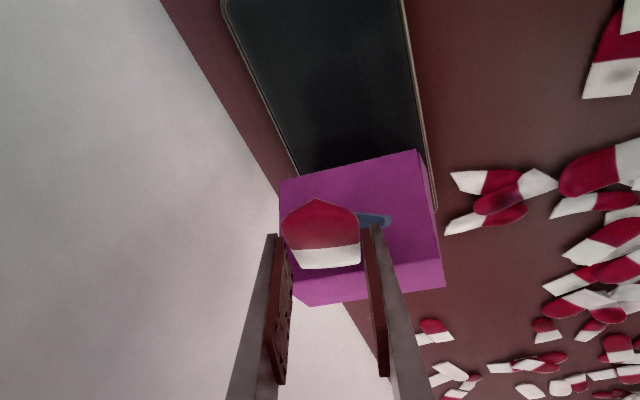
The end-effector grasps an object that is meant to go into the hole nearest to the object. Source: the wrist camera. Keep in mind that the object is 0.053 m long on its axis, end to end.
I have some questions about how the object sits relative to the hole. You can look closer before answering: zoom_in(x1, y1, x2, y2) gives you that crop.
zoom_in(200, 190, 400, 390)
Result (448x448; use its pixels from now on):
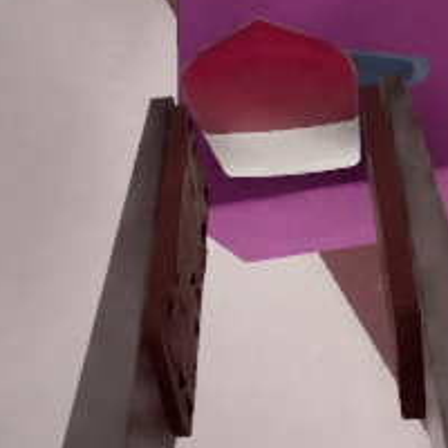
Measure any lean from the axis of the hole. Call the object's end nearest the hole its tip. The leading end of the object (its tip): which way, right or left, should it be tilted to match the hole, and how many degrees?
Right, 12°
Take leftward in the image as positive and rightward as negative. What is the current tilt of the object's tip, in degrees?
12°
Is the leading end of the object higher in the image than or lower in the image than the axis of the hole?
lower
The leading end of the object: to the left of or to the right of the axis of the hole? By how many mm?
8 mm left
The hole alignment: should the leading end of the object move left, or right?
right
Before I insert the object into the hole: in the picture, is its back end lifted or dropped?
Dropped
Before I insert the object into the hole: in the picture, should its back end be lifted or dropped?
Lifted
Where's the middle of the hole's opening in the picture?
(338, 75)
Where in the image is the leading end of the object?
(291, 161)
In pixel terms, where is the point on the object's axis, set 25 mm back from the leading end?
(278, 112)
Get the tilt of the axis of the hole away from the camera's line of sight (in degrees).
29
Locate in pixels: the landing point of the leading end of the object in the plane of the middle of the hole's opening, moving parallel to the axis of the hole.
(301, 171)
